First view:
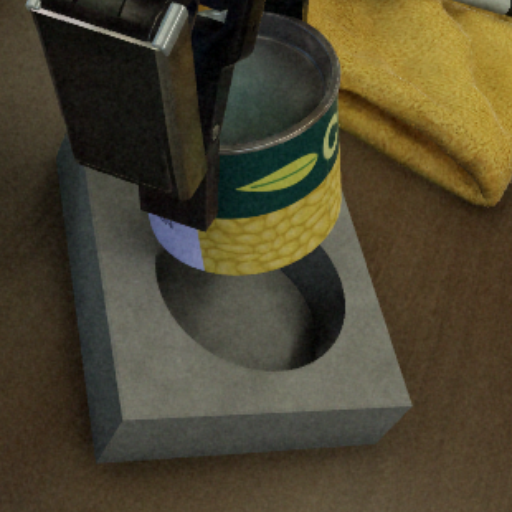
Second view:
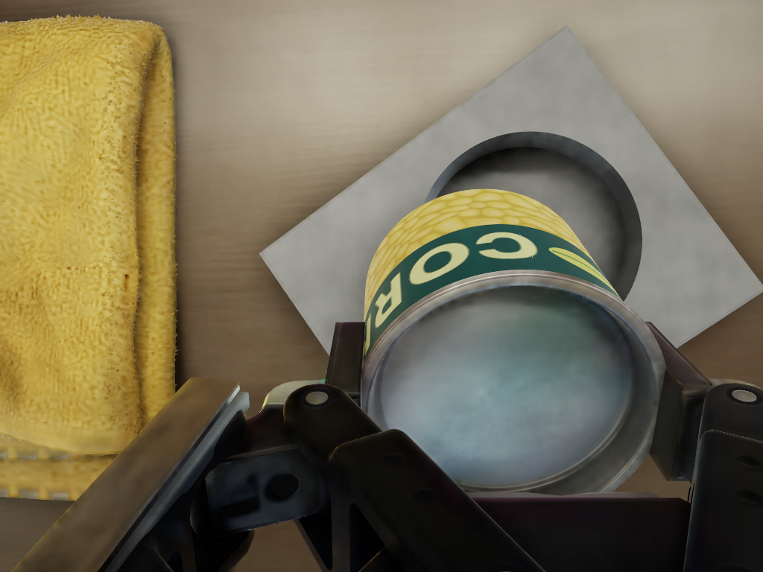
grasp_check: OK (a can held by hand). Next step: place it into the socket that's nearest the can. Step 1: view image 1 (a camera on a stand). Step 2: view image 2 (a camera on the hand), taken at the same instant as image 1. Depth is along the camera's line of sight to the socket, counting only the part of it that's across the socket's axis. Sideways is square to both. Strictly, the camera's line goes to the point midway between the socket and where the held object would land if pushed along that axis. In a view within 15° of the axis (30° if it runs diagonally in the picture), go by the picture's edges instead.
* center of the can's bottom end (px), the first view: [245, 201]
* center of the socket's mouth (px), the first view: [253, 281]
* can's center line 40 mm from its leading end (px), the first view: [234, 113]
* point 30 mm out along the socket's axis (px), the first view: [289, 228]
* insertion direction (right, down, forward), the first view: [-0.44, 0.63, 0.64]
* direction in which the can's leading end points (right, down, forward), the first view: [0.01, 0.70, 0.71]
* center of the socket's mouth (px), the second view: [526, 242]
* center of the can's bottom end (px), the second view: [476, 295]
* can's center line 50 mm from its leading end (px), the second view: [505, 398]
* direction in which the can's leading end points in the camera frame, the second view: [0.00, -0.44, 0.90]
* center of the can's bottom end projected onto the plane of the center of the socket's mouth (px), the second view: [476, 294]
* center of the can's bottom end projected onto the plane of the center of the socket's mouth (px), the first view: [229, 228]
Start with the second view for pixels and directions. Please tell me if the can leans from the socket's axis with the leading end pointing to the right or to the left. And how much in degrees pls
left, 7°
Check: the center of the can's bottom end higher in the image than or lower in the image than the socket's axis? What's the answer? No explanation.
lower
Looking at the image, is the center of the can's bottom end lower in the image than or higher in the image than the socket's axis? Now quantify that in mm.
lower, 15.9 mm
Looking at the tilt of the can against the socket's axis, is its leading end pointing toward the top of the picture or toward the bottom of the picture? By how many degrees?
up, 25°
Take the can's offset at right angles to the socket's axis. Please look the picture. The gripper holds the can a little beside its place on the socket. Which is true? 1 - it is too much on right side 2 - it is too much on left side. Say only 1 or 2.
2
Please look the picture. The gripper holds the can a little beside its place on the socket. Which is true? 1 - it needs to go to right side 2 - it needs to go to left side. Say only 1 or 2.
1
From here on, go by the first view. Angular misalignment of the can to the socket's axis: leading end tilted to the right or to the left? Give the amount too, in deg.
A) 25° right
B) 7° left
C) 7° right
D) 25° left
A
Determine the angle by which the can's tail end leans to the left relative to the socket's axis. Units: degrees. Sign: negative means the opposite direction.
25
